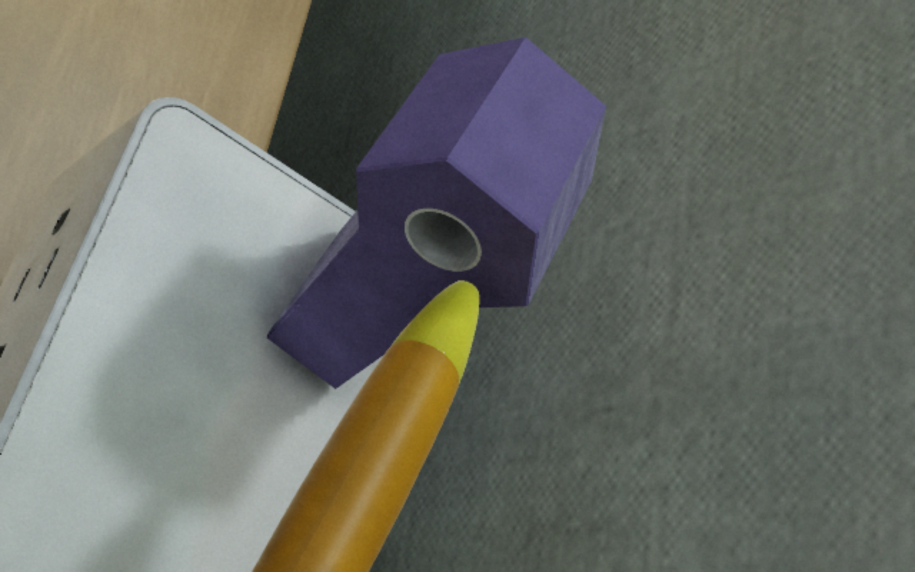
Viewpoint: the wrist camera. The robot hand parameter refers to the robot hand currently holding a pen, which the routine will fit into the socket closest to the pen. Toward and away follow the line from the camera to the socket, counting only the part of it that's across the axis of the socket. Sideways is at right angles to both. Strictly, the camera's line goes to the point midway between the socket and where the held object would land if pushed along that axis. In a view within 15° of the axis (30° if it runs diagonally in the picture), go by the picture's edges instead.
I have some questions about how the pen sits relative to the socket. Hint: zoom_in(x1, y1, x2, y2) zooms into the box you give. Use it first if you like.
zoom_in(310, 70, 700, 460)
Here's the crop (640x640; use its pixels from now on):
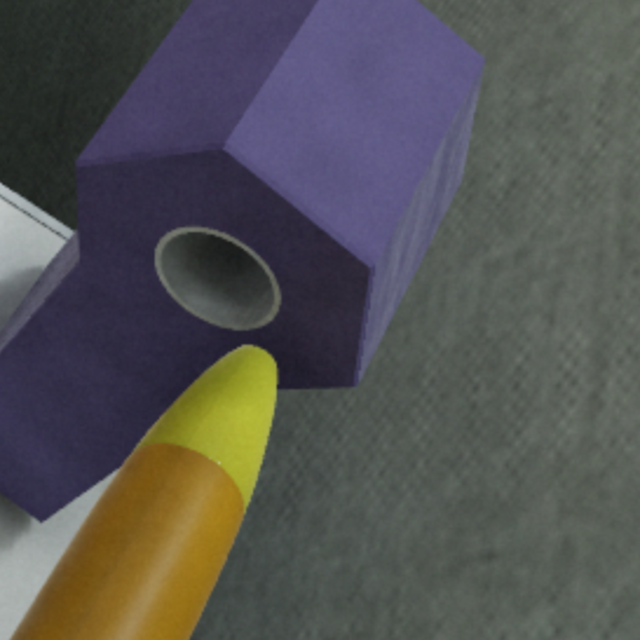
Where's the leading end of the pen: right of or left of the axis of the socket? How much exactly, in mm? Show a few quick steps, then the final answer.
Leading end at [255, 361], socket at [216, 279]
Gap along the axis ≈ 6.1 mm
Pushed straight in, it lands at [282, 314]
Its miss has a component of 74.1 px right
Scale that way ≈ 11.01 px/mm
Offset = 74.1 / 11.01 = 6.7 mm
Answer: 6.7 mm right
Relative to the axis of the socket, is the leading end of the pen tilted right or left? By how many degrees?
1° left
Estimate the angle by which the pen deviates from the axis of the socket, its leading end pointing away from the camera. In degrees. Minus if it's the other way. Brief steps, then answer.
If it were straight, the pen would be seen about 53° from end-on
It's seen about 49° from end-on
Its back end leans 53 - 49 = 4° toward the camera, so its leading end points away from the camera
Answer: 4
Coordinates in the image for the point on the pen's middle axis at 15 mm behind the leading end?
[190, 480]
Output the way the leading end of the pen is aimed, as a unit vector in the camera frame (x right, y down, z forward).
[0.37, -0.66, 0.65]
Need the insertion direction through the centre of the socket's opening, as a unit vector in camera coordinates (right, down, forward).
[0.40, -0.69, 0.60]
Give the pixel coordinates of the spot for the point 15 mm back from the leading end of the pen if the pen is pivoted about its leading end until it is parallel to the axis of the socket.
[185, 485]
